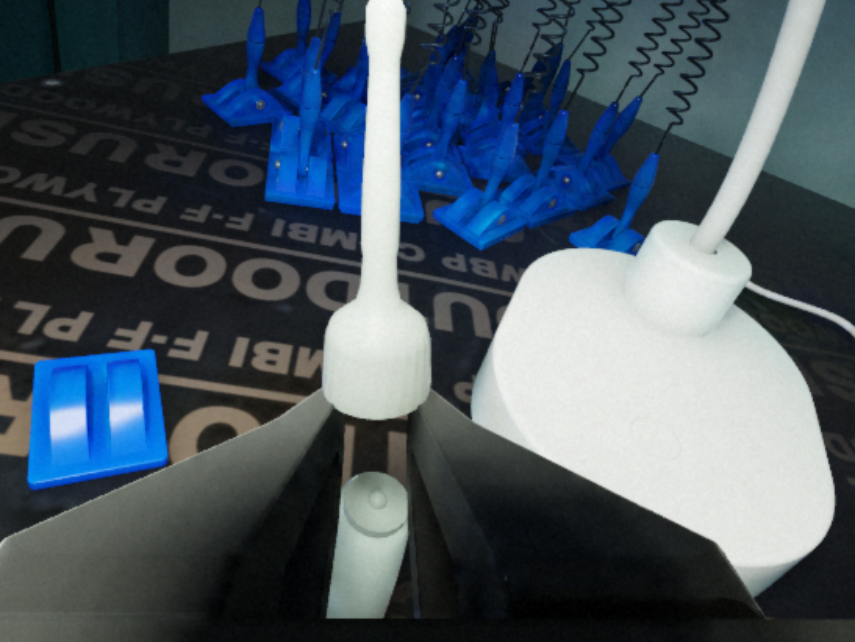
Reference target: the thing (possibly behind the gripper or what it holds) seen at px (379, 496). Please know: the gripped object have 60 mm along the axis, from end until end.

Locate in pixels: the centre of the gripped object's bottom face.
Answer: (376, 386)
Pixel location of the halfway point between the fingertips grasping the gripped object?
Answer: (376, 409)
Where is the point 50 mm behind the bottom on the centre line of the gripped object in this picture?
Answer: (384, 77)
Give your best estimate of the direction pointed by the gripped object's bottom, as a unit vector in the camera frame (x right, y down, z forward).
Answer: [-0.04, 0.91, 0.41]
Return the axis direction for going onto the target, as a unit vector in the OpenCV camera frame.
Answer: [-0.24, 0.78, 0.58]
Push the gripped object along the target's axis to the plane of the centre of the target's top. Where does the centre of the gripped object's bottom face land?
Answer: (343, 494)
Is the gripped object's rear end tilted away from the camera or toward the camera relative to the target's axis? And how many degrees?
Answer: away, 10.0°
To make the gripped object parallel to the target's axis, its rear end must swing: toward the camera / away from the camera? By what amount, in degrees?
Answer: toward, 10.0°
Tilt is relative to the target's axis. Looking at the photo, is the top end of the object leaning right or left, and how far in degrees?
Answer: Left, 13.4°
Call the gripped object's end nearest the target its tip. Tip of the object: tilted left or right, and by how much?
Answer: Right by 13.4°
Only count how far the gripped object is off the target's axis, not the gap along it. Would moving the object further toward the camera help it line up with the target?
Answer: No
